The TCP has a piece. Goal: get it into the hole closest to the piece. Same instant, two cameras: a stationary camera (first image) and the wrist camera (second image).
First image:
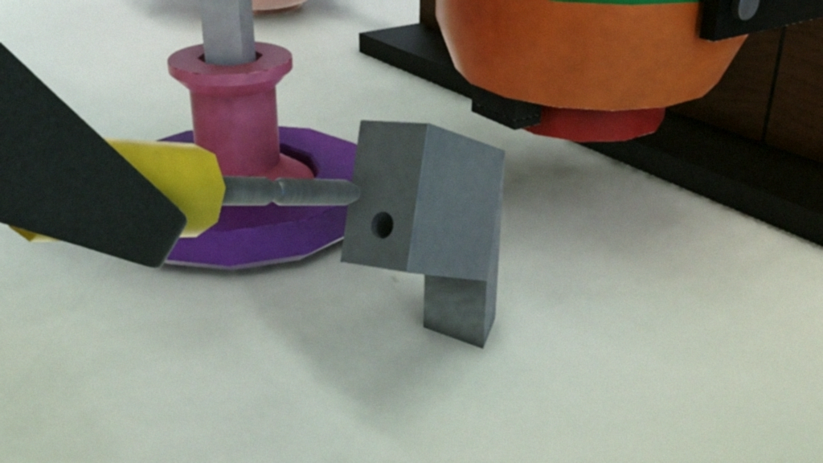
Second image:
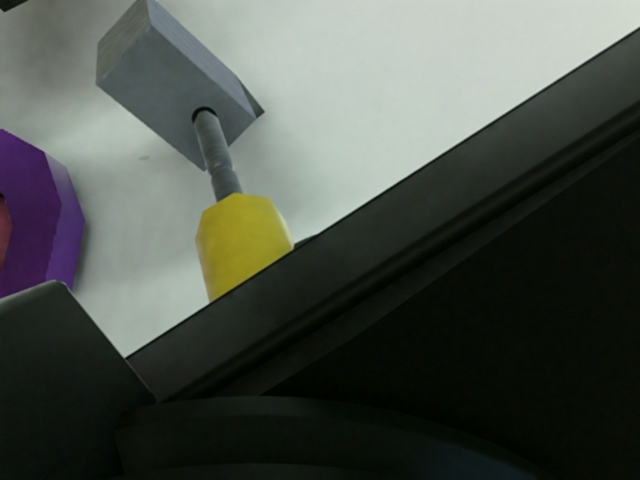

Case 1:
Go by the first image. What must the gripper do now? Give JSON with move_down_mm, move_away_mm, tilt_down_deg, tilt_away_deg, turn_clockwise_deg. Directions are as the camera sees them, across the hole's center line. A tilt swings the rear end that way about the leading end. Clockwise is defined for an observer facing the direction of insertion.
{"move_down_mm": 6.6, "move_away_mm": 3.6, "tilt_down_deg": -7, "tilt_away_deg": -4, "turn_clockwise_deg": 0}
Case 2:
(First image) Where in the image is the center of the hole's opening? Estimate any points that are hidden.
(382, 225)
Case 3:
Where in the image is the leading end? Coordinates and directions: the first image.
(356, 192)
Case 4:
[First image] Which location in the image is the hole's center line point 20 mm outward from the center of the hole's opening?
(333, 216)
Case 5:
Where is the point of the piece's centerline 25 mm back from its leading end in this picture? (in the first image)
(279, 191)
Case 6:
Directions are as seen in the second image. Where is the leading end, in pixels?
(204, 116)
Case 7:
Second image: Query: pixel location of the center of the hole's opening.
(204, 118)
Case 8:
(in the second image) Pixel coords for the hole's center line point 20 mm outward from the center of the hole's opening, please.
(213, 146)
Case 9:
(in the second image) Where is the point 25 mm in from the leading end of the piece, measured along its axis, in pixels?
(221, 169)
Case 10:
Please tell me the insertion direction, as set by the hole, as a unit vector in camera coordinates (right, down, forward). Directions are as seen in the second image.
[-0.24, -0.49, 0.84]
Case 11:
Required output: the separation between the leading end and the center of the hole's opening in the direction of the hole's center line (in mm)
17.9
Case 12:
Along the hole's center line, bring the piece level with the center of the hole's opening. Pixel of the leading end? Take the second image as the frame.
(196, 93)
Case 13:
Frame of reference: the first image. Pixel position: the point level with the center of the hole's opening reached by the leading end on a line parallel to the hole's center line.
(398, 201)
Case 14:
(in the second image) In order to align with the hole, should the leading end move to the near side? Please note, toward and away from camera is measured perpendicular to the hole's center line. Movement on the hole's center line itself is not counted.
no
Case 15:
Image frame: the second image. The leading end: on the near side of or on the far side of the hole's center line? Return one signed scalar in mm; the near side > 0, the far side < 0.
7.5
